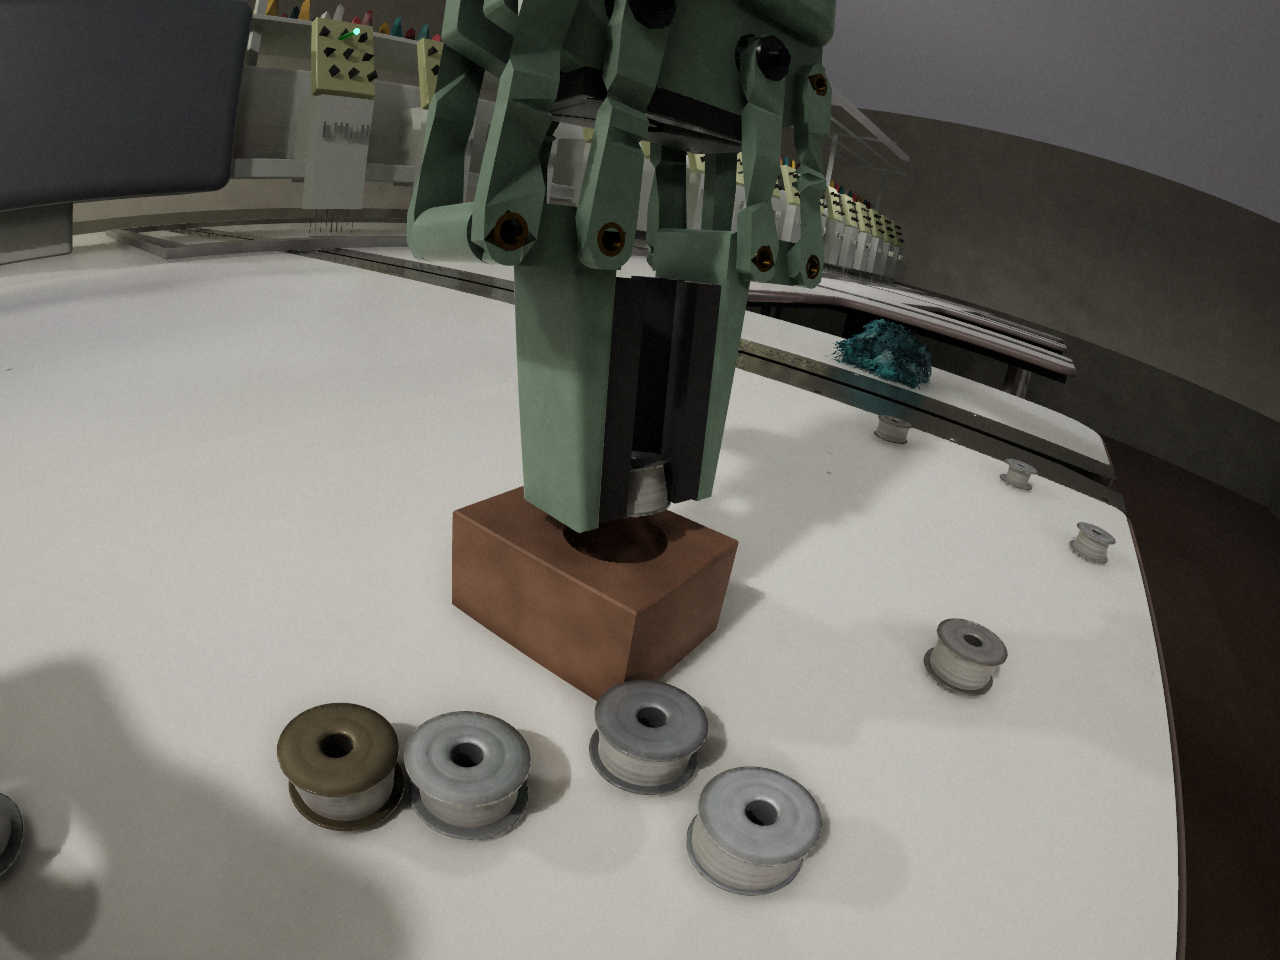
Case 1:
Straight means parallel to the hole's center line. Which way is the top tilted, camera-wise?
Away from the camera.
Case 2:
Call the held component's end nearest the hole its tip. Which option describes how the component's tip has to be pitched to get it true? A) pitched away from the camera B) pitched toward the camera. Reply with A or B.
A
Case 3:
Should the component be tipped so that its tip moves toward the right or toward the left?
Its tip should move toward the left.
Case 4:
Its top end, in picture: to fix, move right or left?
right
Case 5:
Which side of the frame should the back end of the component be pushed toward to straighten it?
Right
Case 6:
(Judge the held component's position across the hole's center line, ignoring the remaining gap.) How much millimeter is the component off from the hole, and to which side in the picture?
0.8 mm to the right
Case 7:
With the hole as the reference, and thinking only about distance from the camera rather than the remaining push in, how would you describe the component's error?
Further from the camera than the target
